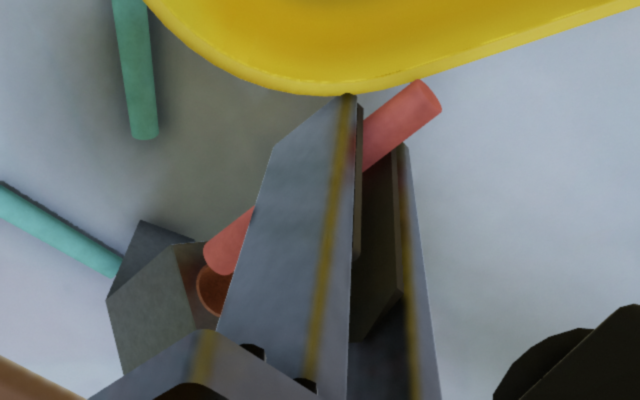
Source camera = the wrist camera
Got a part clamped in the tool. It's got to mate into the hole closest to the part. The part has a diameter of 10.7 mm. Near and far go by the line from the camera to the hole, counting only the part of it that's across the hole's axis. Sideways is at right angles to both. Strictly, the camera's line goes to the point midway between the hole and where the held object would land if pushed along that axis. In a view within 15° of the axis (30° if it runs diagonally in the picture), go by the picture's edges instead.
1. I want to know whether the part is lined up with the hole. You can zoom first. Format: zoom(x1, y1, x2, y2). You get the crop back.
zoom(130, 140, 310, 320)
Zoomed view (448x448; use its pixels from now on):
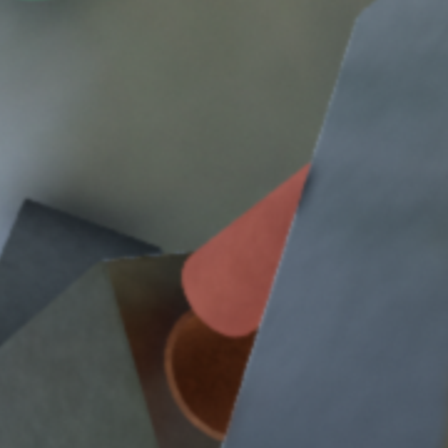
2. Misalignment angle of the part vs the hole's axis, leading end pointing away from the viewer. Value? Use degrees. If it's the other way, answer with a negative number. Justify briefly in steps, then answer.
If it were straight, the part would be seen about 39° from end-on
It's seen about 53° from end-on
Its tail end leans 53 - 39 = 14° away from the viewer, so its leading end points toward the viewer
Answer: -14
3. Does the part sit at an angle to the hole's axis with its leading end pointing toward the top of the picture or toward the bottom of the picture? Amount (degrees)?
down, 1°
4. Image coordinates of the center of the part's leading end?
[218, 295]
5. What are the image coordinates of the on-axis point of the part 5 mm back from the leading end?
[248, 273]
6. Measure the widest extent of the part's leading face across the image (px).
97 px
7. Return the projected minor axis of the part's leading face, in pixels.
60 px
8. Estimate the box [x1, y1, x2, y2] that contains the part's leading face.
[179, 253, 256, 338]
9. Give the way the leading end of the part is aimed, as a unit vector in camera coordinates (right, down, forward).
[-0.72, 0.54, 0.44]
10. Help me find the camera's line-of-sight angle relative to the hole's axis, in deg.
37°
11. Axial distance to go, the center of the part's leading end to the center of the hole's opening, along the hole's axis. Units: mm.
5.7 mm
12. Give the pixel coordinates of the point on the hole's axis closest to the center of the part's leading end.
[258, 354]
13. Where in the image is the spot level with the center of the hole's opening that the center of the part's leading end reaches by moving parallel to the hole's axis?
[192, 314]
